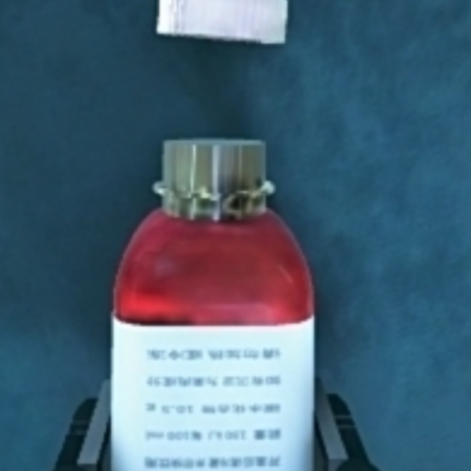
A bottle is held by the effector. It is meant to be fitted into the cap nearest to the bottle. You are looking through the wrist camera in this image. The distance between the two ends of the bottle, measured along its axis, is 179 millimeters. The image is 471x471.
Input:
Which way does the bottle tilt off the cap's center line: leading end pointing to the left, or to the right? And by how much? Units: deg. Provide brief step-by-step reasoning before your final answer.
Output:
Leading end at (214, 141)
50 mm back along its center line: (213, 296)
If it were straight, that would be at (202, 288)
The difference has a component of 10.6 px to the right
At about 3.04 px/mm, that's 10.6 / 3.04 = 3.5 mm
Its tail end leans asin(3.5 / 50) = 4° that way, so its leading end points to the left
Answer: 4° left
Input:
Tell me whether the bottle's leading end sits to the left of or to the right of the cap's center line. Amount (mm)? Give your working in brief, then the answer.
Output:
Leading end at (214, 141), cap at (221, 38)
Gap along the axis ≈ 33.6 mm
Pushed straight in, it lands at (222, 38)
Its miss has a component of 1.3 px to the right
Scale that way ≈ 3.15 px/mm
Offset = 1.3 / 3.15 = 0.4 mm
Answer: 0.4 mm right
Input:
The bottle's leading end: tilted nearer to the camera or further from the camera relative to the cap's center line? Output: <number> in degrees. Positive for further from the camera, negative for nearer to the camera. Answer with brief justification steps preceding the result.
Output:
Leading end at (214, 141)
50 mm back along its center line: (213, 296)
If it were straight, that would be at (202, 288)
The difference has a component of 8.2 px nearer to the camera
At about 1.43 px/mm, that's 8.2 / 1.43 = 5.7 mm
Its tail end leans asin(5.7 / 50) = 7° that way, so its leading end points further from the camera
Answer: 7
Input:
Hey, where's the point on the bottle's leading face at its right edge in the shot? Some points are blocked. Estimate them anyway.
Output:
(265, 142)
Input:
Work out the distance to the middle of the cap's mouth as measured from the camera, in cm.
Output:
16.1 cm
